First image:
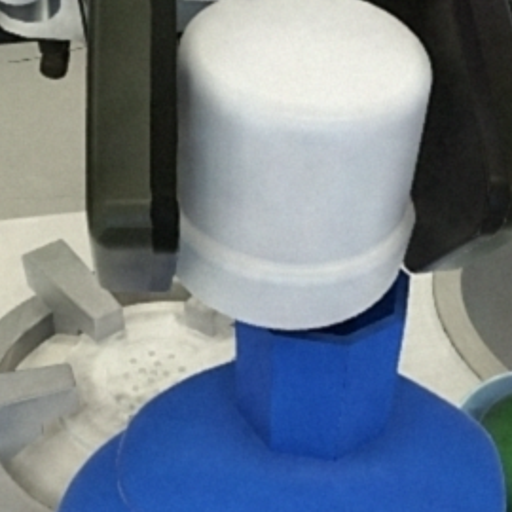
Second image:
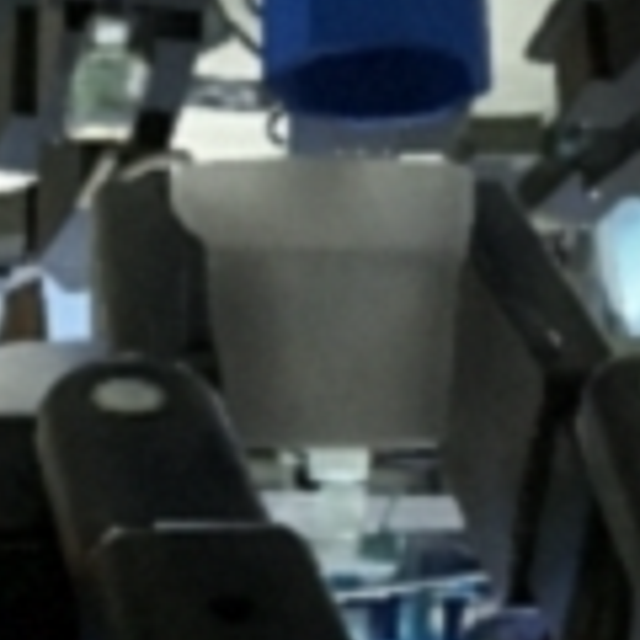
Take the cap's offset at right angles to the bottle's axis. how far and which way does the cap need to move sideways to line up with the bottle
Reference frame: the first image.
4.8 mm right
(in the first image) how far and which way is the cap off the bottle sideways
4.8 mm left
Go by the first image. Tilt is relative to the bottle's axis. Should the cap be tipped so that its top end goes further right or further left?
left
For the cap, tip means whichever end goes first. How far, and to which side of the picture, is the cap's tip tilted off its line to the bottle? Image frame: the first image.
5° to the left
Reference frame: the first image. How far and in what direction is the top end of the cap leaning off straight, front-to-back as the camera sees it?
13° toward the camera
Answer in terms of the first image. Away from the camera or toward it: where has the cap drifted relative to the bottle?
Toward it
